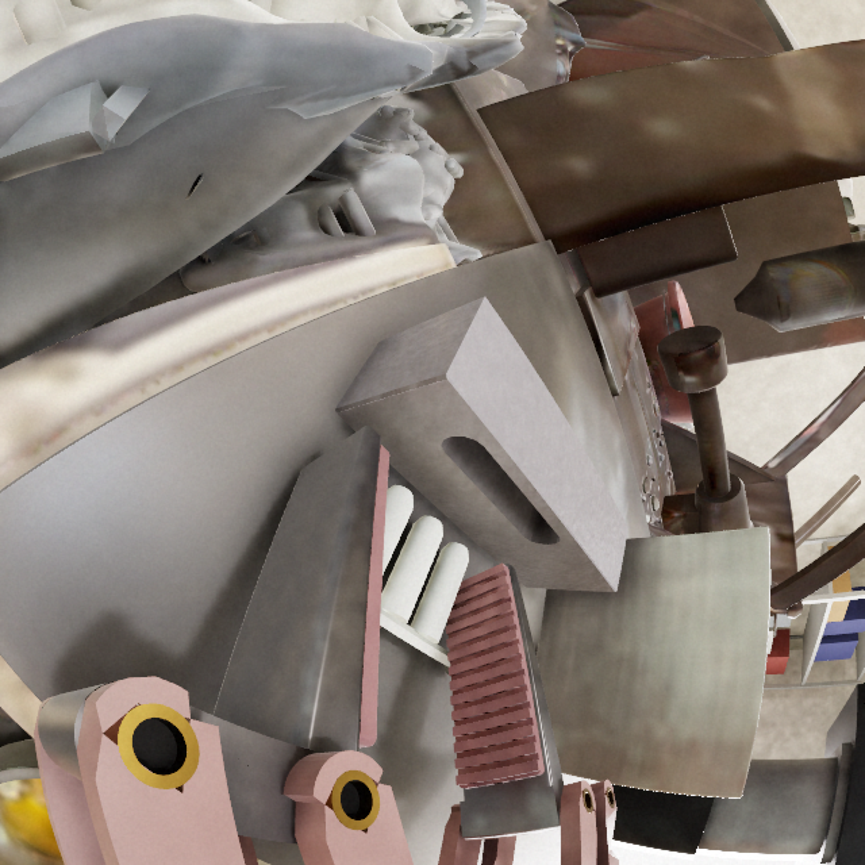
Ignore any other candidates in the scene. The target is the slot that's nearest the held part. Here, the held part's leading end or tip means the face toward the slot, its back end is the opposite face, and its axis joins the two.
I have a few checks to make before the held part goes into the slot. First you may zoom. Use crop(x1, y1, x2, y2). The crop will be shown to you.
crop(230, 250, 610, 630)
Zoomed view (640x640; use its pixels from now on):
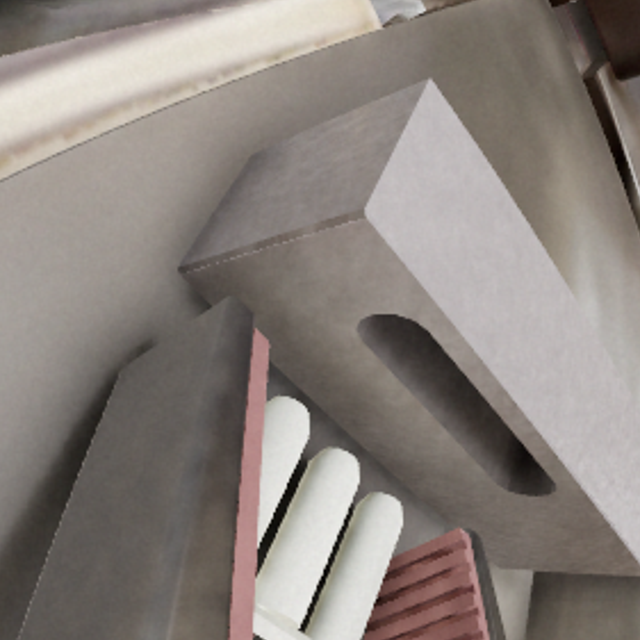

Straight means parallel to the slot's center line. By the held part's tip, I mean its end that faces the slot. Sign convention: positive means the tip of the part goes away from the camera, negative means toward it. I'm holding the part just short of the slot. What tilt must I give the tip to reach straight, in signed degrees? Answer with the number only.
-5.6

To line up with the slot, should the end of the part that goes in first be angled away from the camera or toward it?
toward
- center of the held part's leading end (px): [315, 434]
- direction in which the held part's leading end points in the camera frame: [0.34, -0.70, 0.62]
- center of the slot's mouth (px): [468, 419]
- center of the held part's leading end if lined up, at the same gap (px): [451, 469]
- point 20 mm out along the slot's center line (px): [427, 539]

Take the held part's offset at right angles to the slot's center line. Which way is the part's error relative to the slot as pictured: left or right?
Left

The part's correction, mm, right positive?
20.8 mm
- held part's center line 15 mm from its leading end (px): [278, 516]

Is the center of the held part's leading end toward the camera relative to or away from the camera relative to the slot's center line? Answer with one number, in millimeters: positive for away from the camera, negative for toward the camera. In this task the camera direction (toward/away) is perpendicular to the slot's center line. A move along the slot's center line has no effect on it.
6.0
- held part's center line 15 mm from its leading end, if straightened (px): [277, 520]
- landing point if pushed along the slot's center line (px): [336, 388]

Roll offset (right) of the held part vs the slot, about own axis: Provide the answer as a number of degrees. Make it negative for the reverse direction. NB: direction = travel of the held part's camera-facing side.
-0.4
